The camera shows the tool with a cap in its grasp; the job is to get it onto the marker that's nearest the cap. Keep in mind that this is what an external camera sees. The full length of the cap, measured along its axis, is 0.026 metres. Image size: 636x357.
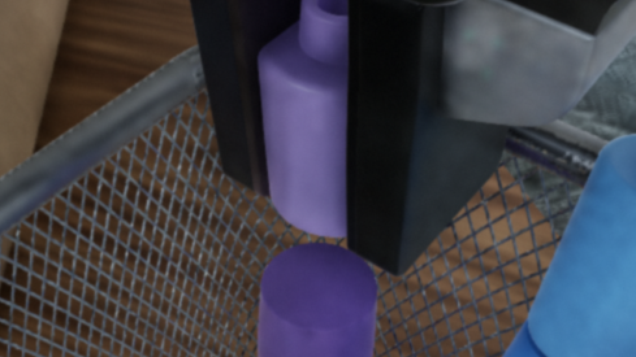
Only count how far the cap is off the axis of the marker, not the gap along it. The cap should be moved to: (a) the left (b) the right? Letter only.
a
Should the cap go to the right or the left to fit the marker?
It should go to the left.
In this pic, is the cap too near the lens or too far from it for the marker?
Too far
